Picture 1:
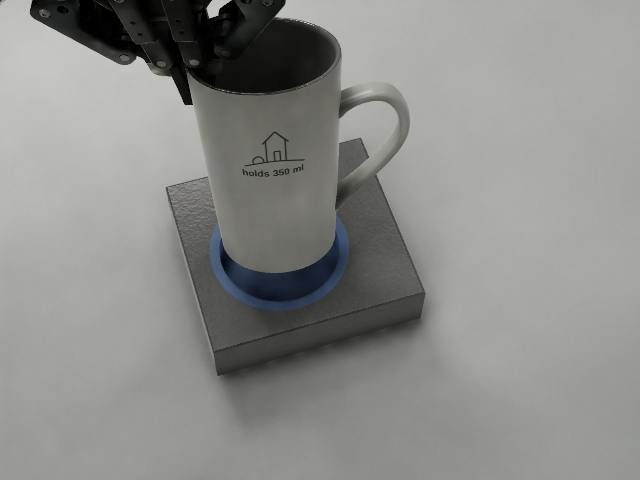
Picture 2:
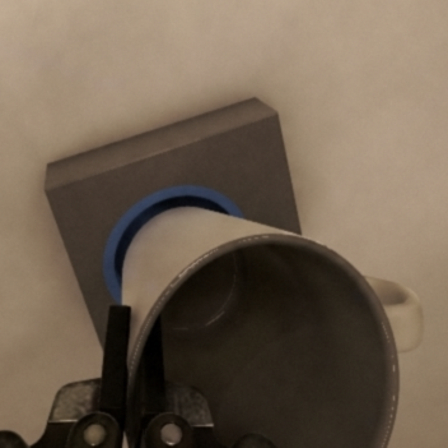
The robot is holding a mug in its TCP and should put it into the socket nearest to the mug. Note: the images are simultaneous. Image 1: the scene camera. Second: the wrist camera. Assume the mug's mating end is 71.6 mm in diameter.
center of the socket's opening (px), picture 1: (279, 248)
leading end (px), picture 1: (278, 236)
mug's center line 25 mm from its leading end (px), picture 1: (276, 204)
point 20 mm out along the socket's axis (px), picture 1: (278, 231)
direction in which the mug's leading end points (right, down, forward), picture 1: [0.04, 0.77, 0.64]
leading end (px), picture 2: (185, 271)
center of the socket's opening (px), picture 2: (179, 255)
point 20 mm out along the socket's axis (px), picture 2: (187, 276)
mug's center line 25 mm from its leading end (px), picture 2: (195, 284)
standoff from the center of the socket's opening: 14.8 mm
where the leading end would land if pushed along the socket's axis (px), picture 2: (179, 255)
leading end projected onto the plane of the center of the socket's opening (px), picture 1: (279, 248)
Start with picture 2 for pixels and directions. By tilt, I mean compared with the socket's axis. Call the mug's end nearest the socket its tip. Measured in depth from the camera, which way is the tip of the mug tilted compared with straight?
Away from the camera
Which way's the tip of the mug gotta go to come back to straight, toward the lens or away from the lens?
Toward
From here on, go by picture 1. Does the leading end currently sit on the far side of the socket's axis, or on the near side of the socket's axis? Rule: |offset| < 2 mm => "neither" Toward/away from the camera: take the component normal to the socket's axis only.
neither
